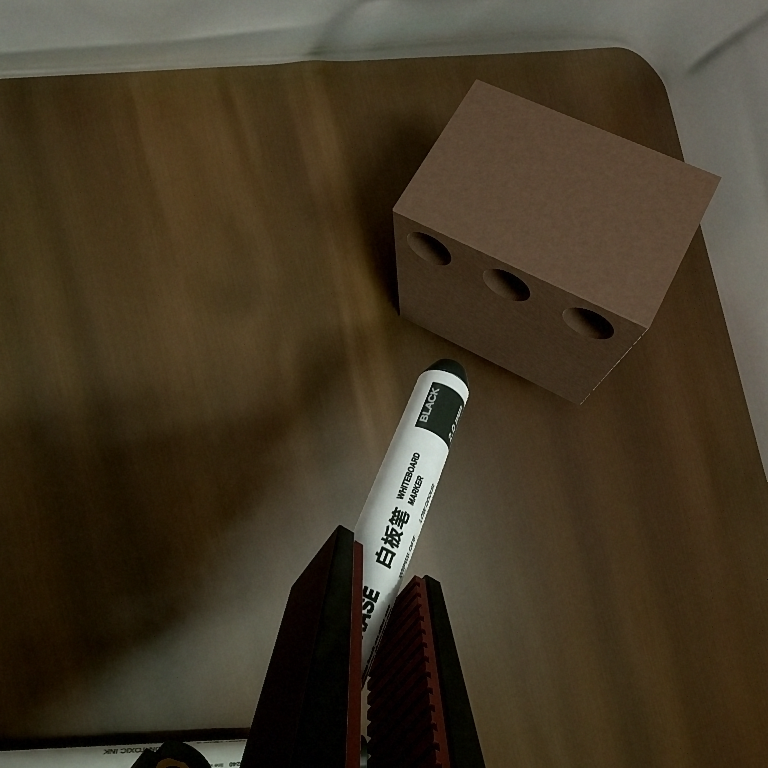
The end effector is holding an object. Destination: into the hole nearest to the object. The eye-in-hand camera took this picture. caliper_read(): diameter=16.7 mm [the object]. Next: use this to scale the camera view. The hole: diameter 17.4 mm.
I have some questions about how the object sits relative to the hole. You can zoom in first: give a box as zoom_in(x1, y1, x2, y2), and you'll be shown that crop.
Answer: zoom_in(230, 210, 560, 540)
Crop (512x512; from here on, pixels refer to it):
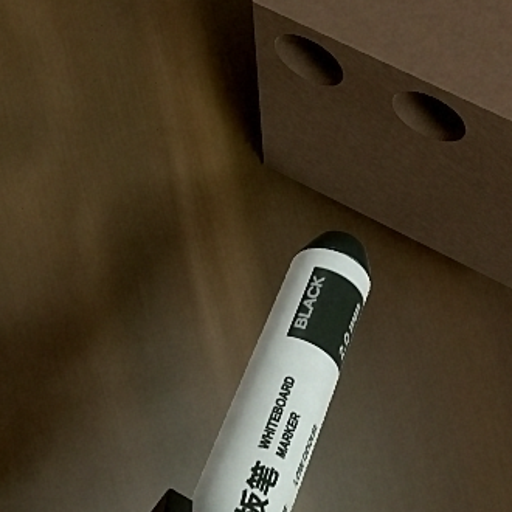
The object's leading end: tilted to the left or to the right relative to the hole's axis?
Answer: Left
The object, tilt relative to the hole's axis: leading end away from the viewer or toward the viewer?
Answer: Away
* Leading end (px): (342,246)
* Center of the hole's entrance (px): (428,116)
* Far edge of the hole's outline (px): (419,132)
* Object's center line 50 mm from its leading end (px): (260,453)
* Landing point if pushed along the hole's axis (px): (418,111)
